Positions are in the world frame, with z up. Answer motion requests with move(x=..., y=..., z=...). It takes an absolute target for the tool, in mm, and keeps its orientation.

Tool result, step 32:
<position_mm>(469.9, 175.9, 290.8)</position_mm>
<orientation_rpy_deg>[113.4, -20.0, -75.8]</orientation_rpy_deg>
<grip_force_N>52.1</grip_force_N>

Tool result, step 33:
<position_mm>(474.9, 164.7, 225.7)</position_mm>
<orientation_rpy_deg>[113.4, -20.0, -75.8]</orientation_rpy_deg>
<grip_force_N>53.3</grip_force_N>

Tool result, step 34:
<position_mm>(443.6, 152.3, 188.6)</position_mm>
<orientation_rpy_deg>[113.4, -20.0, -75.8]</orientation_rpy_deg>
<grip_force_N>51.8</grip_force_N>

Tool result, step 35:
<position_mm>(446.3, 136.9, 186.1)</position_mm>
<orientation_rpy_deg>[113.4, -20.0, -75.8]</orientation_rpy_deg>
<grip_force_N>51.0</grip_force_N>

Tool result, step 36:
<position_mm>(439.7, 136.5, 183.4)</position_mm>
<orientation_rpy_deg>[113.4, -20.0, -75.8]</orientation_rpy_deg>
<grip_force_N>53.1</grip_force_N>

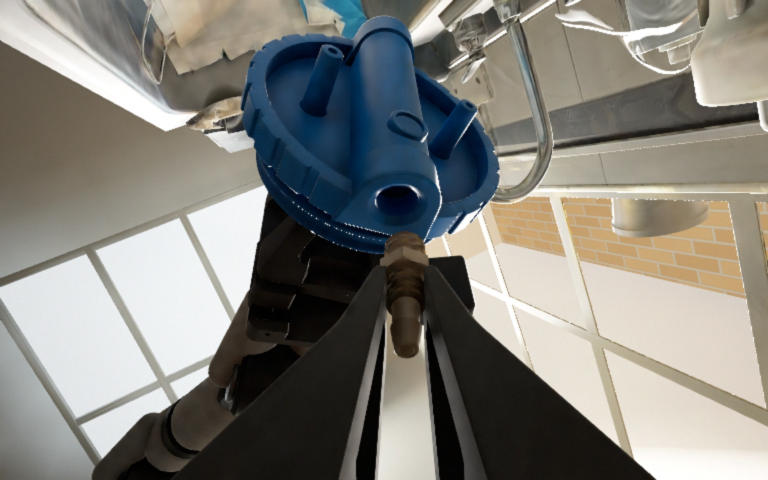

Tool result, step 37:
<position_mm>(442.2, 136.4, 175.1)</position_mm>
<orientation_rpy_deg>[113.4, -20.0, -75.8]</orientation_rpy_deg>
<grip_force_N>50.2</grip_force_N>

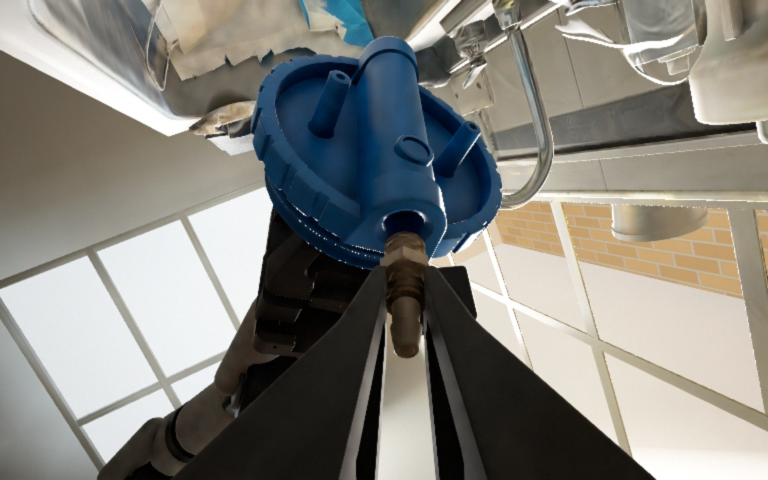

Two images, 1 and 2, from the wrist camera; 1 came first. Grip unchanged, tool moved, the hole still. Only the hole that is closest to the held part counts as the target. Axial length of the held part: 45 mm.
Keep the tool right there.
move(x=442.2, y=136.4, z=175.1)
